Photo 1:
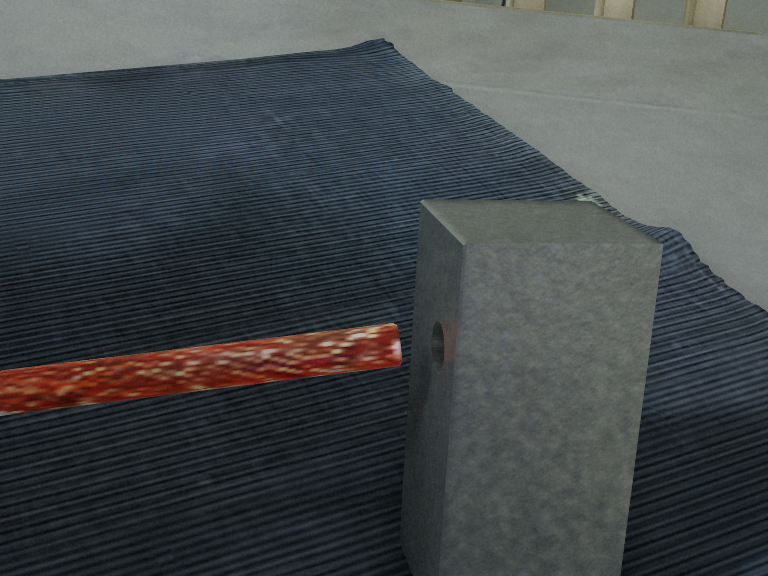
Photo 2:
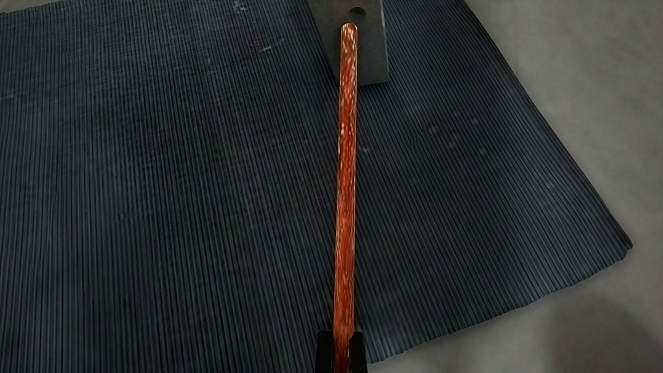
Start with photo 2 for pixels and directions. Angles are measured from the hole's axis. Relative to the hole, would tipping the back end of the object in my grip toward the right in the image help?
Yes
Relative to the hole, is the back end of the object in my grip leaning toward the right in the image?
No
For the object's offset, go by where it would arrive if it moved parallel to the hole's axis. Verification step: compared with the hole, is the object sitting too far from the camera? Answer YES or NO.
YES
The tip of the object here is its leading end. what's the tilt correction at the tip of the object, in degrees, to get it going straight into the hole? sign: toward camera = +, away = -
-8°
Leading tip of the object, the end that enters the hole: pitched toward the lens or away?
Toward the lens
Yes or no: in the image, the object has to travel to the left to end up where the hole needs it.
No
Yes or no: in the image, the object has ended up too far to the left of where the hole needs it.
Yes
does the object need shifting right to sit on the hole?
yes
